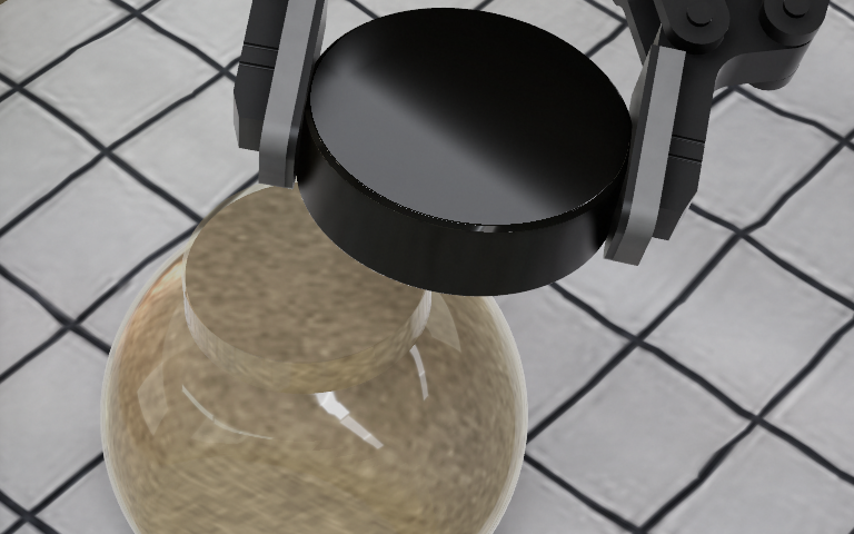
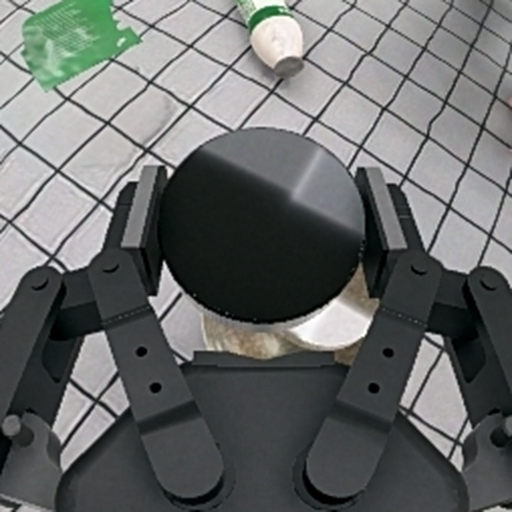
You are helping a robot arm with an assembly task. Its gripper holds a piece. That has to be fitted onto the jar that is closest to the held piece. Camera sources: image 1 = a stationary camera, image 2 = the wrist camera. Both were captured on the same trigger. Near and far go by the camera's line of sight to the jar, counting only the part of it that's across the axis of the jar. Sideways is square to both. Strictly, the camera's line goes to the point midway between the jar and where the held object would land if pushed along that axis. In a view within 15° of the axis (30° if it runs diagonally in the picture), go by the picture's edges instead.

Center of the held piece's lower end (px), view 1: [456, 179]
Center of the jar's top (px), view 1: [306, 265]
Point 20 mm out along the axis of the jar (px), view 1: [302, 199]
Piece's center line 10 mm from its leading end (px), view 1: [464, 141]
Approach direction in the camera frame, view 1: [0.00, 0.66, 0.75]
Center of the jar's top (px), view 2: [327, 281]
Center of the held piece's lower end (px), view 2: [261, 236]
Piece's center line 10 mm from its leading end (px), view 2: [262, 225]
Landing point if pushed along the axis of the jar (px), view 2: [248, 271]
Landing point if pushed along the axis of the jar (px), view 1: [454, 292]
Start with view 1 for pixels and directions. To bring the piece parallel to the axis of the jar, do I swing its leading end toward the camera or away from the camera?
Away
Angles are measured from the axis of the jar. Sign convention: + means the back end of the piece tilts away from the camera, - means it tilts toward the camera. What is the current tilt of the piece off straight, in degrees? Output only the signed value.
+3
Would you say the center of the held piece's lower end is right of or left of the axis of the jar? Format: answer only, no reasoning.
Right
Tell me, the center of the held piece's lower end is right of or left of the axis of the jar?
Right
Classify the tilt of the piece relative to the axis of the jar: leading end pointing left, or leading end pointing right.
Left
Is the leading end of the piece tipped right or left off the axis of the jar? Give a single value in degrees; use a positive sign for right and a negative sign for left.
-8
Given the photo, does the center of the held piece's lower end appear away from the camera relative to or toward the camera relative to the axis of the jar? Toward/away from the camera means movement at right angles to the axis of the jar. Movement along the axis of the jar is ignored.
Toward
